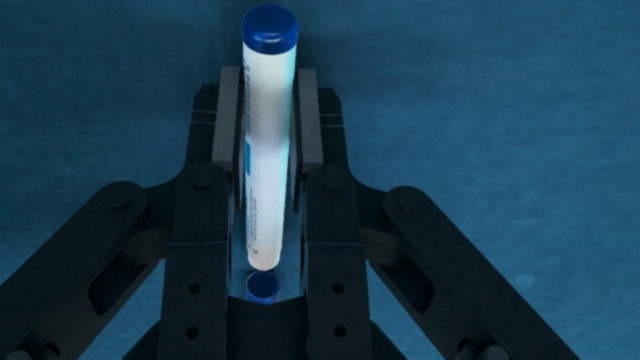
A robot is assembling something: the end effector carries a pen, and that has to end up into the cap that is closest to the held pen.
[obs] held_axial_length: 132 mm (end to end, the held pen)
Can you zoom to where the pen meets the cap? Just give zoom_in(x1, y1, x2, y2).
zoom_in(220, 210, 320, 310)
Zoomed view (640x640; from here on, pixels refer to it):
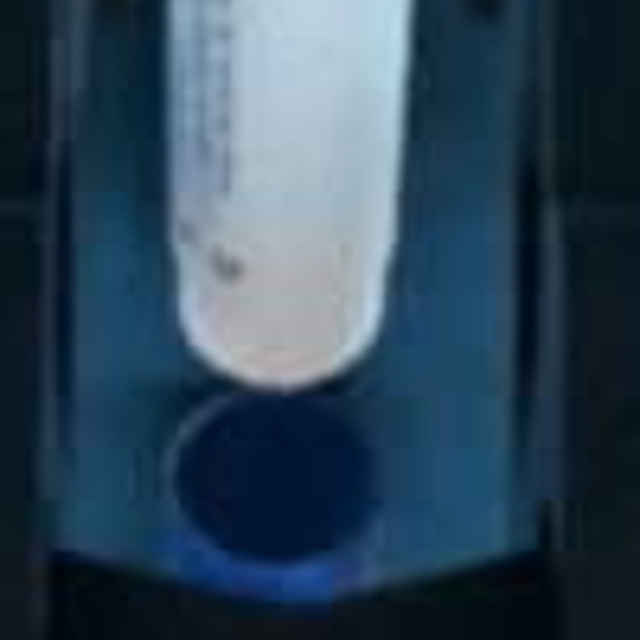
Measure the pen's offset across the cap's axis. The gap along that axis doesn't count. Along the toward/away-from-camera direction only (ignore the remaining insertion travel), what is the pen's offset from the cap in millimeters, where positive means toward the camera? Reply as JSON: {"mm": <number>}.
{"mm": -2}
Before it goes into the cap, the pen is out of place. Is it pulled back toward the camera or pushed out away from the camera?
Pushed out
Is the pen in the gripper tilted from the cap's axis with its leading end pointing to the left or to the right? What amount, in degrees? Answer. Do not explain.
0°
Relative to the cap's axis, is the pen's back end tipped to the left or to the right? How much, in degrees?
0°
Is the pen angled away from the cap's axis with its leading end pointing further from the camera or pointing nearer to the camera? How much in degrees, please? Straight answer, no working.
further, 6°
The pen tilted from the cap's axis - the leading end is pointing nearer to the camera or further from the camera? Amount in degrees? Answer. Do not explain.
further, 6°
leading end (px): (278, 385)
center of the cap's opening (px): (274, 476)
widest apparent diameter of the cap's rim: 201 px
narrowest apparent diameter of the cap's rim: 169 px
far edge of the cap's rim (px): (277, 393)
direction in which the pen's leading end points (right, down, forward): [-0.09, 0.61, 0.79]
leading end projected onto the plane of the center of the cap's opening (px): (276, 447)
